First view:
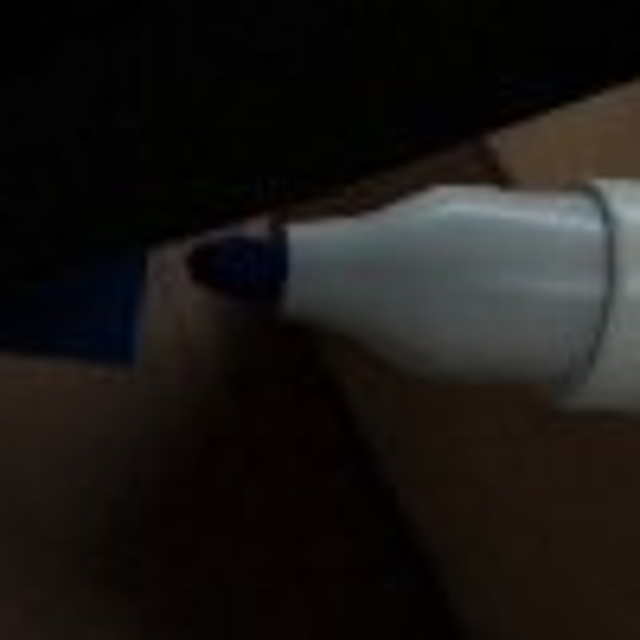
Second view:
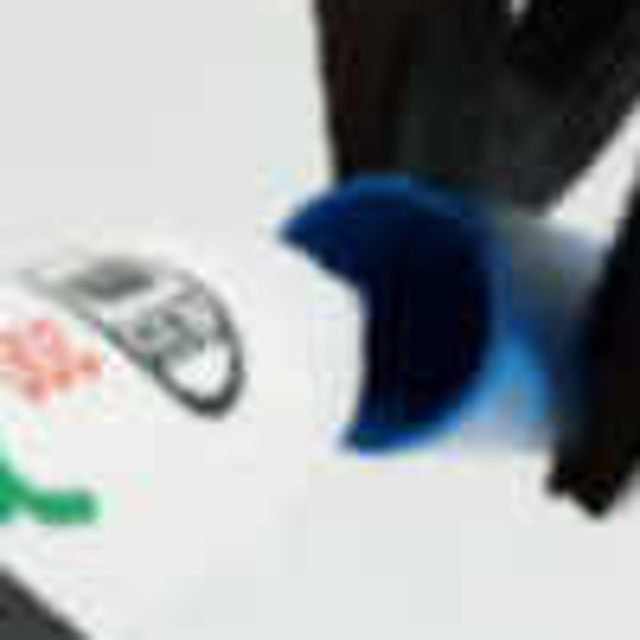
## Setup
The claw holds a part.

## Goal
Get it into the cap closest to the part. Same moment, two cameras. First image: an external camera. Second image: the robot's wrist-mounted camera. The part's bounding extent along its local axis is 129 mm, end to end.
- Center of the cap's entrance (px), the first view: (144, 250)
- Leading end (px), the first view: (185, 262)
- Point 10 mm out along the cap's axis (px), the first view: (291, 263)
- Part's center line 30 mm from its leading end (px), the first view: (600, 296)
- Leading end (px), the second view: (346, 305)
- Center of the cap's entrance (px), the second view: (376, 315)
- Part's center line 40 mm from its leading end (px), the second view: (53, 450)
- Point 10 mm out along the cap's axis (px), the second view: (308, 303)
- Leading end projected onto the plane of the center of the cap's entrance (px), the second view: (365, 308)
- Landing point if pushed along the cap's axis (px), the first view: (143, 258)
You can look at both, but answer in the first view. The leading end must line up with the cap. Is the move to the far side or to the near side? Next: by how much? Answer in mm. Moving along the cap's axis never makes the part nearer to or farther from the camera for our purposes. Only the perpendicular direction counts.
Far side, 0.5 mm
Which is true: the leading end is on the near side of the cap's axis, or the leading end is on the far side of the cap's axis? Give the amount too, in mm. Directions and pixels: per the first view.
Near side, 0.5 mm
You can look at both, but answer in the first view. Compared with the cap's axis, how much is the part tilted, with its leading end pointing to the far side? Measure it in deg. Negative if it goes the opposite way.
-13
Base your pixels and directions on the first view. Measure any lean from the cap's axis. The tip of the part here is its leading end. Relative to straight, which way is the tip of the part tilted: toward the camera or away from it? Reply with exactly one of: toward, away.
toward
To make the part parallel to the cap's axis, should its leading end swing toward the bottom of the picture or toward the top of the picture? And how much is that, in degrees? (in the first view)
Up, 1°
